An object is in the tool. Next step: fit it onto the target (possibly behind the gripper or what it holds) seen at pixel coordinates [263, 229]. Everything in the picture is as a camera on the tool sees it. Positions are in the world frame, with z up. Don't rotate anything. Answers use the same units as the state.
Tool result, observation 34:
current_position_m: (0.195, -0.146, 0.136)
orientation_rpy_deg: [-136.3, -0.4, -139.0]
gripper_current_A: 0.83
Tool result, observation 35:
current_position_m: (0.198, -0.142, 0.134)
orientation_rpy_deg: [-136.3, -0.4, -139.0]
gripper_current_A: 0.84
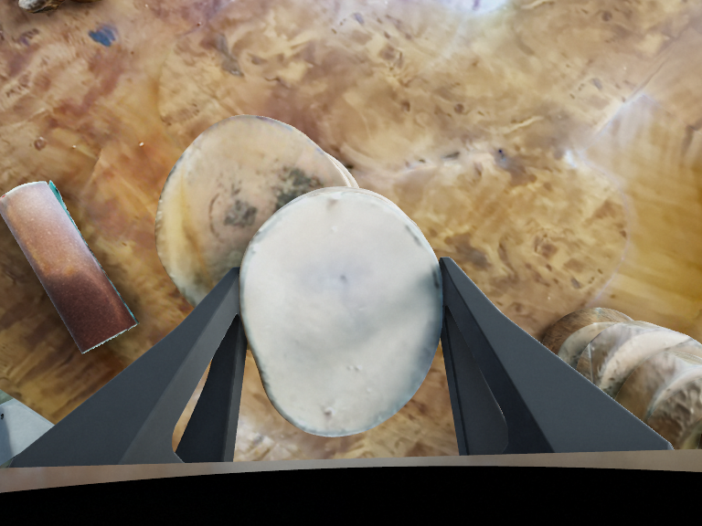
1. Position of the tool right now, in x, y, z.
(0.198, -0.142, 0.134)
